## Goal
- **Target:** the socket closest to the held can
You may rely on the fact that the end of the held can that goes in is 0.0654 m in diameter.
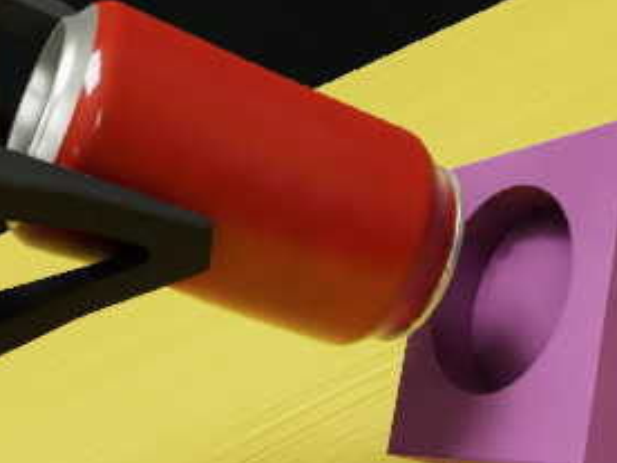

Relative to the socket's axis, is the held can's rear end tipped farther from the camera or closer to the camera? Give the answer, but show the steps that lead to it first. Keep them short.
If it were straight, the held can would be seen about 59° from end-on
It's seen about 62° from end-on
Its rear end leans 62 - 59 = 3° farther from the camera, so its leading end points closer to the camera
Answer: farther
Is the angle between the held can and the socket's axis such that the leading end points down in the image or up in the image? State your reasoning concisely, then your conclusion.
Leading end at [412, 254]
50 mm back along its center line: [261, 196]
If it were straight, that would be at [263, 203]
The difference has a component of 6.1 px up in the image
At about 3.68 px/mm, that's 6.1 / 3.68 = 1.7 mm
Its rear end leans asin(1.7 / 50) = 2° that way, so its leading end points down in the image
Answer: down
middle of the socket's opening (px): [496, 288]
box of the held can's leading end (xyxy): [363, 168, 467, 342]
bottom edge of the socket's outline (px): [461, 390]
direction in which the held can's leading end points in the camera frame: [0.84, 0.29, 0.45]
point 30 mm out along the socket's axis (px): [417, 261]
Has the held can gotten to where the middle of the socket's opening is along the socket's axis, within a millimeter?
no
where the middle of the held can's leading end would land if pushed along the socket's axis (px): [493, 282]
